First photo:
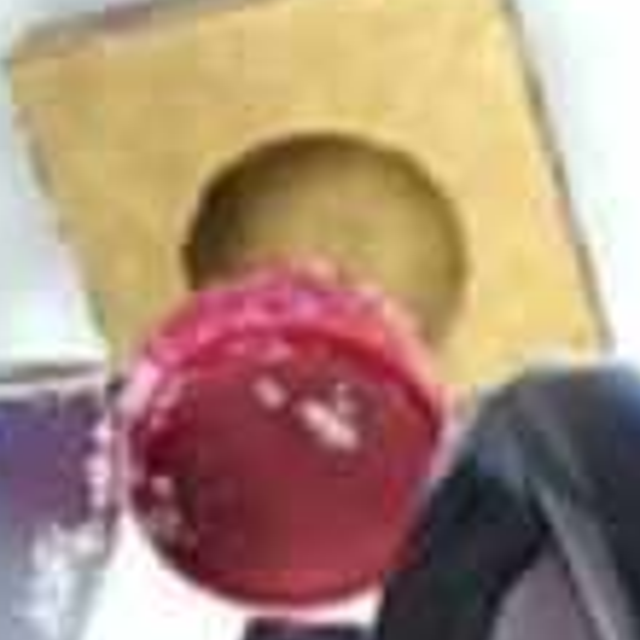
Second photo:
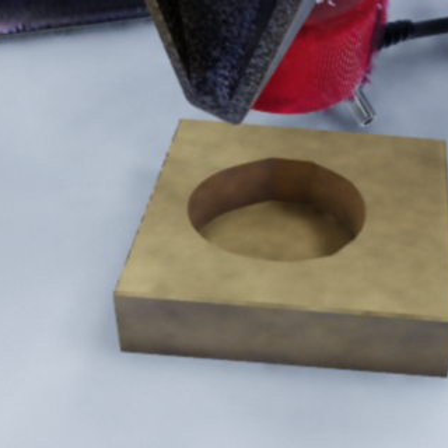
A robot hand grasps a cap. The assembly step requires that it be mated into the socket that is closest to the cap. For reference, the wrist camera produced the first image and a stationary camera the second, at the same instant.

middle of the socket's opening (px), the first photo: [326, 264]
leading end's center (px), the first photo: [281, 400]
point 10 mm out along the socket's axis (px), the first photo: [314, 302]
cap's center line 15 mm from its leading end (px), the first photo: [280, 458]
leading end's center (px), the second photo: [282, 59]
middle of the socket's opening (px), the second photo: [279, 206]
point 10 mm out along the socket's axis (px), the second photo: [280, 164]
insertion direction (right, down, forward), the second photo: [-0.06, 0.76, 0.64]
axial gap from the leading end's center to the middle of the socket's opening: 31.6 mm
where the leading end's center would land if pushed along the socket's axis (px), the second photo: [279, 205]
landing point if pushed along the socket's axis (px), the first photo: [322, 266]
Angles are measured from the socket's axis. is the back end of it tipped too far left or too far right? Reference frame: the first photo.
right
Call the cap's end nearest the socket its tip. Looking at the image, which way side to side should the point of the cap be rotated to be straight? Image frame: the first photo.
Right
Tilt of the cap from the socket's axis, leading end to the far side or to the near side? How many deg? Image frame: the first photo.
far side, 11 deg
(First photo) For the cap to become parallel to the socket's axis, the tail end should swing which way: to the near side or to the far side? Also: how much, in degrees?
far side, 11 deg
